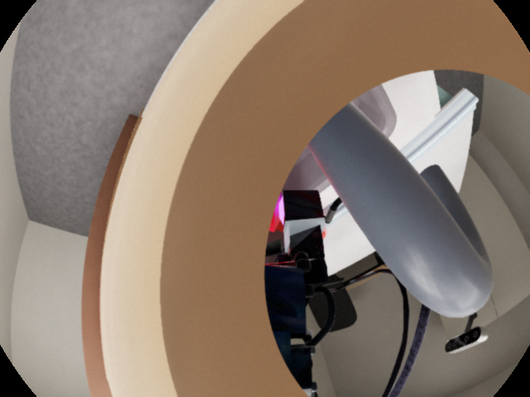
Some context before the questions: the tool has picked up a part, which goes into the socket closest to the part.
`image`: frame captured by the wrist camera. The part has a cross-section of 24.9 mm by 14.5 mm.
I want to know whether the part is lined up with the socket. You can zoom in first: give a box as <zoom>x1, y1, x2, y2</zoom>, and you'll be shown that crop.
<zoom>220, 190, 320, 290</zoom>
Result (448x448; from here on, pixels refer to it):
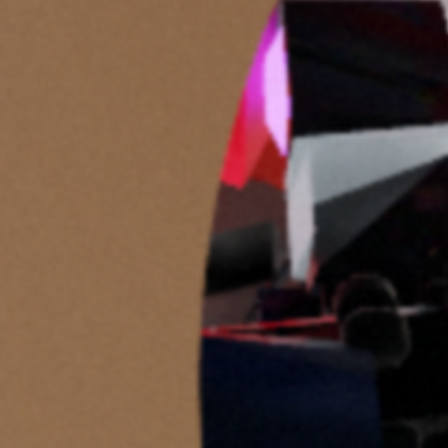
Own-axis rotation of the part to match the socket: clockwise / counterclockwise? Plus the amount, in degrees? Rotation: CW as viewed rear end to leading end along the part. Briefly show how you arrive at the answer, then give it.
Across its leading end, its midline runs from [146, 118] to [257, 161]
Matched to the socket, that would run from [141, 152] to [260, 126]
So it's rolled about 38° clockwise
=> counterclockwise, 38°
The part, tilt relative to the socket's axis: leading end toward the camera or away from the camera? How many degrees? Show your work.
If it were straight, the part would be seen about 29° from end-on
It's seen about 29° from end-on
Its rear end leans 29 - 29 = 0°
=> 0°
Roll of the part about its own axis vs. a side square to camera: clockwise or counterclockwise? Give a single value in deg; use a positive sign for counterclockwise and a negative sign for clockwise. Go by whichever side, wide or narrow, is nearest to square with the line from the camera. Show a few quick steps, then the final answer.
Across its leading end, its midline runs from [146, 118] to [257, 161]
Square to the camera, that would run from [140, 143] to [262, 135]
So it's rolled about 28° clockwise
=> -28
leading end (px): [201, 139]
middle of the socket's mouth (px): [233, 259]
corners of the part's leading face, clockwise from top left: [162, 91], [271, 133], [242, 190], [131, 146]
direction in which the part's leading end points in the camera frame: [0.03, 0.57, 0.82]
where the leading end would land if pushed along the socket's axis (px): [214, 259]
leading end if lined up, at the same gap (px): [225, 139]
